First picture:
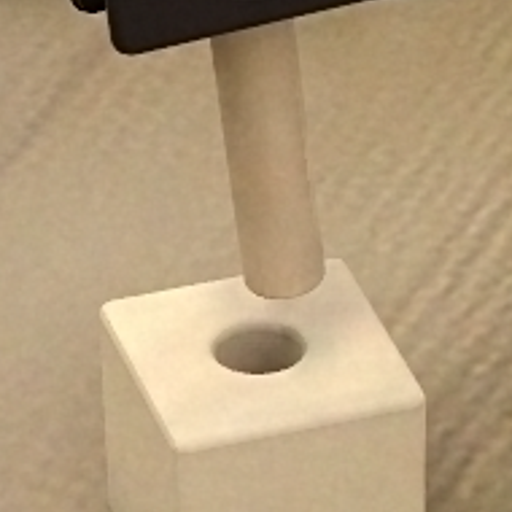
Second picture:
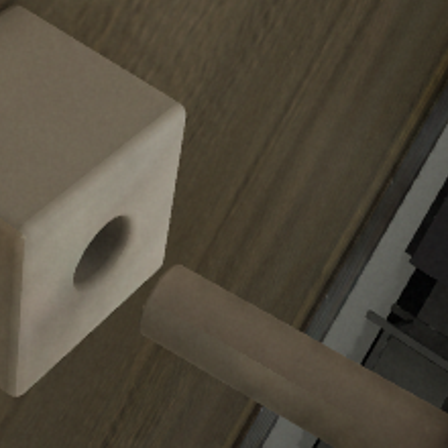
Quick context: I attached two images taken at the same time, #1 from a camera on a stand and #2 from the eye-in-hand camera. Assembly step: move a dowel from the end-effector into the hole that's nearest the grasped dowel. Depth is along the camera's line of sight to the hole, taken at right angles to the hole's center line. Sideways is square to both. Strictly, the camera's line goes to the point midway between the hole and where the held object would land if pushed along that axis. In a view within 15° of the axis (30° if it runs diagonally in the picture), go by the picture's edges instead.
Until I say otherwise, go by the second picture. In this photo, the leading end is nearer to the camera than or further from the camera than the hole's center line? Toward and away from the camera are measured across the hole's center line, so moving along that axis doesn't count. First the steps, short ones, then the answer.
The second picture: leading end at (158, 297), hole at (105, 254)
The first picture: leading end at (284, 277), hole at (258, 344)
Let g be the gap along the axis, d the offset away from the second picture's camera, and s the offset downward in the second picture
s ≈ 0.5 mm
In the second picture it looks 7.8 mm out along the axis: 0.93 g + 0.38 d = 7.8
In the first picture it looks 3.0 mm across the axis (right is positive): -0.78 d + 0.63 s = 3.0
Solving: g = 9.8 mm, d = -3.4 mm
So: Nearer
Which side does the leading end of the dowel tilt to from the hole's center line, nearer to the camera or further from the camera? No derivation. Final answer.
Nearer
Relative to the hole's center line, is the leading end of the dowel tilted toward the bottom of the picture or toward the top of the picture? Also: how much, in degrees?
Down, 5°
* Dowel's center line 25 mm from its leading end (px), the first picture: (258, 80)
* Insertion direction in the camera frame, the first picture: [0.03, 0.83, 0.56]
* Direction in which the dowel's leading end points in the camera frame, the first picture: [0.12, 0.80, 0.59]
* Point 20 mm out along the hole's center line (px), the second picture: (239, 349)
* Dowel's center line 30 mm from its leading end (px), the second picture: (398, 435)
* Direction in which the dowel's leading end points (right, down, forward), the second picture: [-0.84, -0.42, 0.34]
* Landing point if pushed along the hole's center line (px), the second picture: (93, 251)
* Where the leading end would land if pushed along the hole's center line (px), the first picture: (286, 352)
